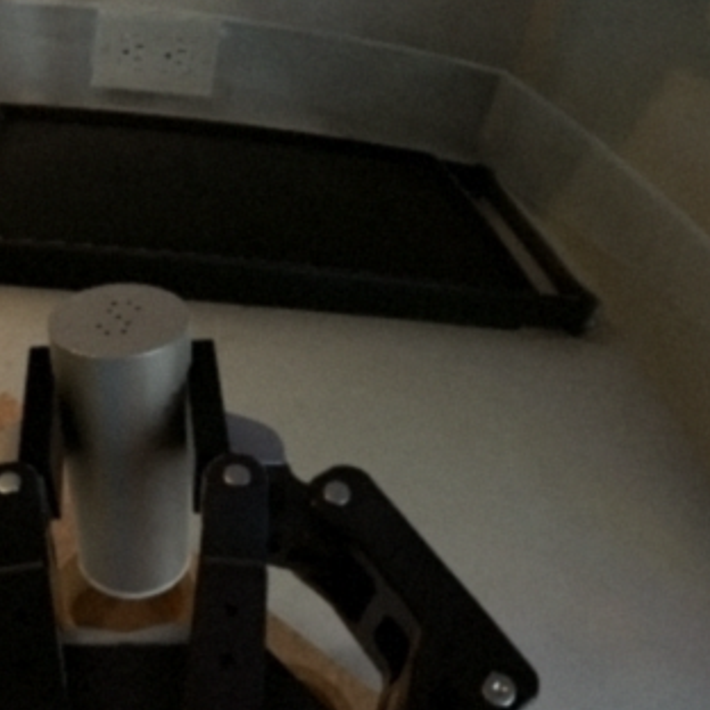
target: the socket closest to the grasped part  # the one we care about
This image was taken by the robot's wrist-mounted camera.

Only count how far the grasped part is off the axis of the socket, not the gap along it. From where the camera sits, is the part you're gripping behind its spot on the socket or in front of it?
In front

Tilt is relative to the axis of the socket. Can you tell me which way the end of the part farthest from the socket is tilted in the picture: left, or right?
Left

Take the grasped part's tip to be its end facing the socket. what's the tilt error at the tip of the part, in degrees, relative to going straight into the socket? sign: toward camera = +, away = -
+7°

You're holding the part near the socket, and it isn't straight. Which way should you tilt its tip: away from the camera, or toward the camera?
away

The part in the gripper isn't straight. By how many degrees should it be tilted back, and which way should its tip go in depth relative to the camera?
7°, tip away from the camera
